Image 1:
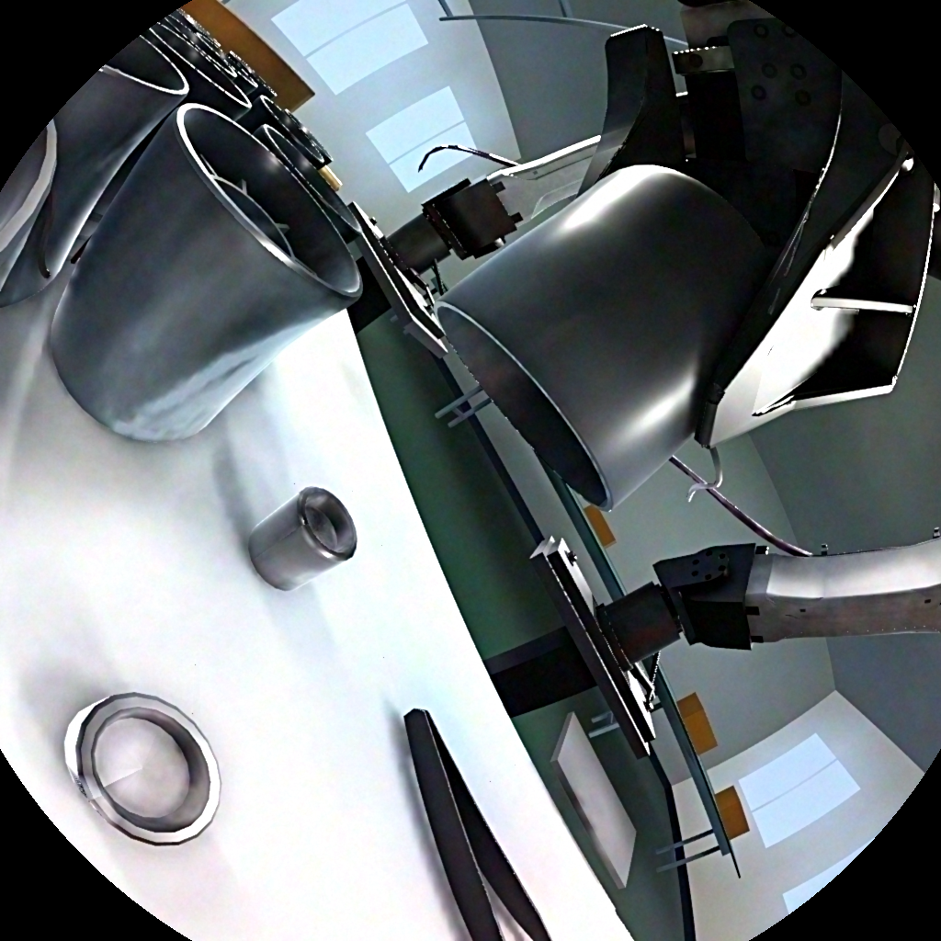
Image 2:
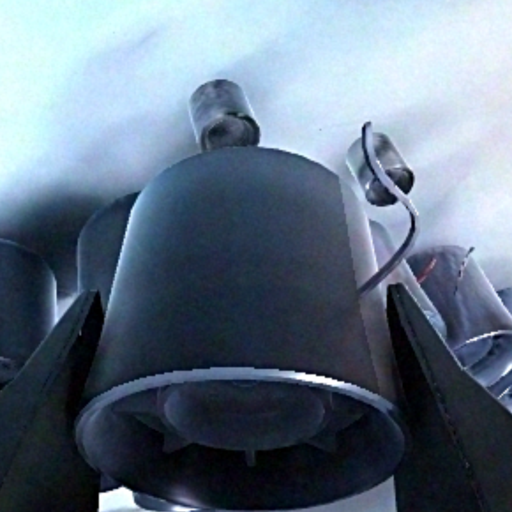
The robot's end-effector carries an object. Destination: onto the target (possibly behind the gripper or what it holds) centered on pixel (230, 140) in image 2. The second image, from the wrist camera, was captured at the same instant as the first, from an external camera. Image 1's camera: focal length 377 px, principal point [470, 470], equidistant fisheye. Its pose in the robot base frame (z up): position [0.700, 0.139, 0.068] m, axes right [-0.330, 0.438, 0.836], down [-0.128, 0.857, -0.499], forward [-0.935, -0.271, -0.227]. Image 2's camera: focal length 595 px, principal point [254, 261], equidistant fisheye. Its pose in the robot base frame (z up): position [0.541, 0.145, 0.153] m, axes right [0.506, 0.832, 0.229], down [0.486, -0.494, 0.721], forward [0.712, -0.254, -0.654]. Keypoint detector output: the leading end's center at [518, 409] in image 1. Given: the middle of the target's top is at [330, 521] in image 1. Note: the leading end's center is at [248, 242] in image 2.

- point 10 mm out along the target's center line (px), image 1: [364, 499]

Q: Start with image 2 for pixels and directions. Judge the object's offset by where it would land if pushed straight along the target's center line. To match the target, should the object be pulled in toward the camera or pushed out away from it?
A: Pushed out
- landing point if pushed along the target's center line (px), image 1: [348, 516]
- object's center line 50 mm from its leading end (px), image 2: [243, 459]

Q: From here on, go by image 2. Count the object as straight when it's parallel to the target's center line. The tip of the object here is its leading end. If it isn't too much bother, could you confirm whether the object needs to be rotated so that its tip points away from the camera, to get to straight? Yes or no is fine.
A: No
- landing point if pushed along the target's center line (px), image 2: [211, 127]
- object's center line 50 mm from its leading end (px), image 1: [677, 279]
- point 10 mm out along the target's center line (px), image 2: [237, 162]

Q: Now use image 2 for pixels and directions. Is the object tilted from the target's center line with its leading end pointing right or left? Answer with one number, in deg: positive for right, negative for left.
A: 13.5

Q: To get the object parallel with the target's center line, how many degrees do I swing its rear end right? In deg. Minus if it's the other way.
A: 13.5

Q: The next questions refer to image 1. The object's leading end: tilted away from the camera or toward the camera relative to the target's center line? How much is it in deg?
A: toward, 11.2 degrees

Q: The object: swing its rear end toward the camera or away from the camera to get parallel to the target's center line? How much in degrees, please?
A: toward, 11.2 degrees
